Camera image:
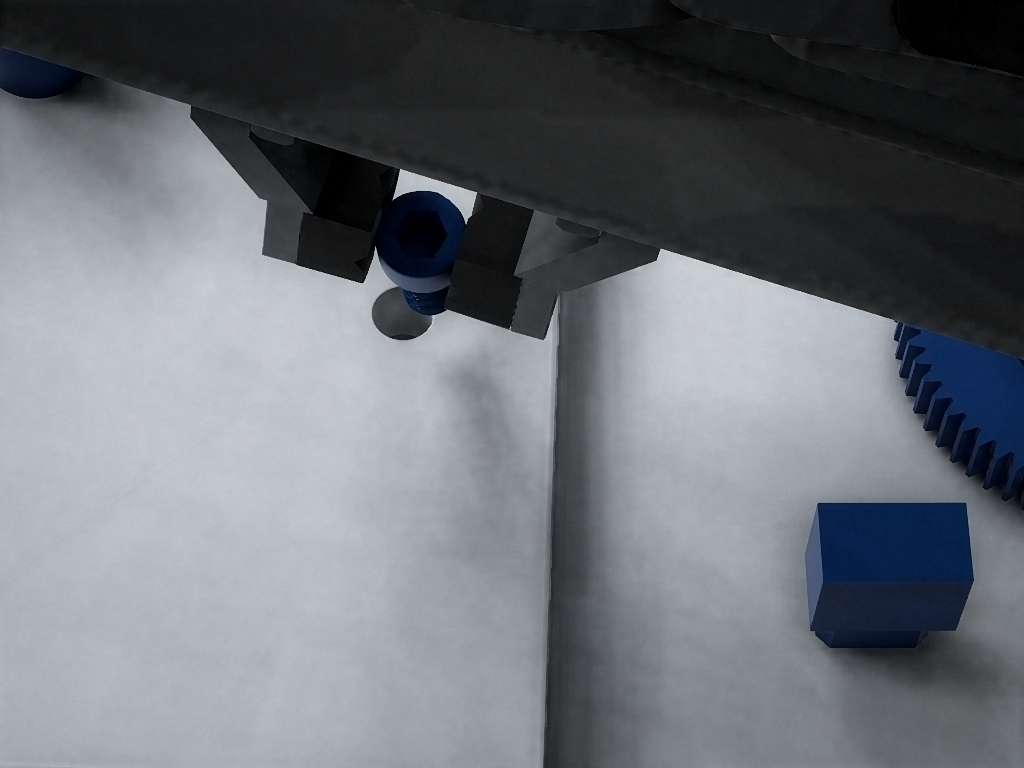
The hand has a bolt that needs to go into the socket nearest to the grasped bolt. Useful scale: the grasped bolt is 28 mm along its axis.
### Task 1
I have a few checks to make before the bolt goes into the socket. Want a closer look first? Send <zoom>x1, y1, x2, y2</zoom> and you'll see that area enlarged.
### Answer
<zoom>260, 140, 560, 440</zoom>
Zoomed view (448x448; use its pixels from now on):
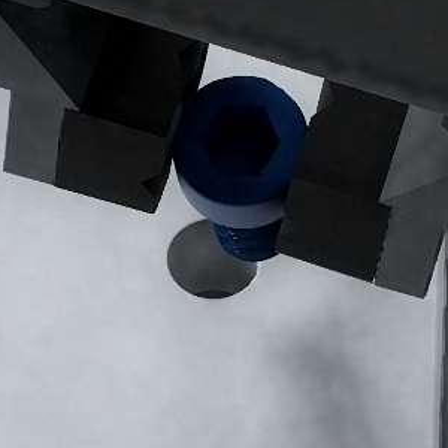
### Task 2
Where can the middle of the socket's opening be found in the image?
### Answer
(213, 258)
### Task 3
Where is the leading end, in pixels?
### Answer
(255, 222)
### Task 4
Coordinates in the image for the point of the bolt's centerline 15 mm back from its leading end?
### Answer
(247, 180)
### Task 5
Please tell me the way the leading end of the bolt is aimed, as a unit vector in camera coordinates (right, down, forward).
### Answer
[0.03, 0.24, 0.97]
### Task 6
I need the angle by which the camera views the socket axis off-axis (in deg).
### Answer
31
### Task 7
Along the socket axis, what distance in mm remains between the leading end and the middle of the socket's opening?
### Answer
9 mm
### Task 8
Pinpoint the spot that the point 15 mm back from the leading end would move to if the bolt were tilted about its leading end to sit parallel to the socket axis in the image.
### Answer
(256, 140)
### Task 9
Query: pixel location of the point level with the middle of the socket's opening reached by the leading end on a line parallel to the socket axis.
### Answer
(254, 270)
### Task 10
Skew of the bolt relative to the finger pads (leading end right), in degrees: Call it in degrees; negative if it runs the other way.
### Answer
5
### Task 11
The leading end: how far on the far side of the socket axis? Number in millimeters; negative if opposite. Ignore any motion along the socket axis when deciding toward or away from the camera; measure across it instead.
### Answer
-1
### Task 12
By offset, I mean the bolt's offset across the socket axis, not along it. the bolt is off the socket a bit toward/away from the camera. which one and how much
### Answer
toward, 1 mm
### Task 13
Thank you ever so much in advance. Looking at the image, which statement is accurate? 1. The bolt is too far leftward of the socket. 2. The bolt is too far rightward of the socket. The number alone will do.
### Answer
2
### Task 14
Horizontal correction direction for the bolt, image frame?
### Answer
left
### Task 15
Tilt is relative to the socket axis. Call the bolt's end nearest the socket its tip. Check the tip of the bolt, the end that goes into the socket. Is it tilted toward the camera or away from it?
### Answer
Away from it
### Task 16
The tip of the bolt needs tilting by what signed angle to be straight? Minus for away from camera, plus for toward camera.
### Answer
+16°
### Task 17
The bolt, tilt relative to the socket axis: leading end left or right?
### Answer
Right
